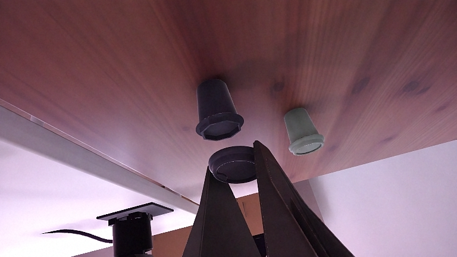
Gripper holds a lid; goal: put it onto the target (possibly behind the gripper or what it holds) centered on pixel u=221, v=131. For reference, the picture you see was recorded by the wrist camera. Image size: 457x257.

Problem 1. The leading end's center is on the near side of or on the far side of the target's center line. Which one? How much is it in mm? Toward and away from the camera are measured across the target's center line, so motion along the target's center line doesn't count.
12.6 mm to the near side
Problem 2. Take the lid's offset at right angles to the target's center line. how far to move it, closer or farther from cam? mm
farther, 12.6 mm
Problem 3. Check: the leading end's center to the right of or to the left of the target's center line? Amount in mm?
5.9 mm right
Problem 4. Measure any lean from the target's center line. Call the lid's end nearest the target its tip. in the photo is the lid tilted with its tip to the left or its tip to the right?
right
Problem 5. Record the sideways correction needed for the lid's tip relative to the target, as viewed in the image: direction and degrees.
Left, 9°
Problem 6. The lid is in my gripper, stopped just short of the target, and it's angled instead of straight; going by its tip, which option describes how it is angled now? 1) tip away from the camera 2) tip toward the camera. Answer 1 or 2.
1
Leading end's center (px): (237, 162)
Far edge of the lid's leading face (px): (239, 175)
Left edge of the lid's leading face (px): (208, 165)
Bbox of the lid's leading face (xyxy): [208, 145, 266, 175]
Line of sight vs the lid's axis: 59°
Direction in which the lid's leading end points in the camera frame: [-0.04, -0.78, 0.62]
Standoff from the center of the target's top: 29.5 mm
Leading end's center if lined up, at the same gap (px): (230, 170)
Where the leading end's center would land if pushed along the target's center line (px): (227, 121)
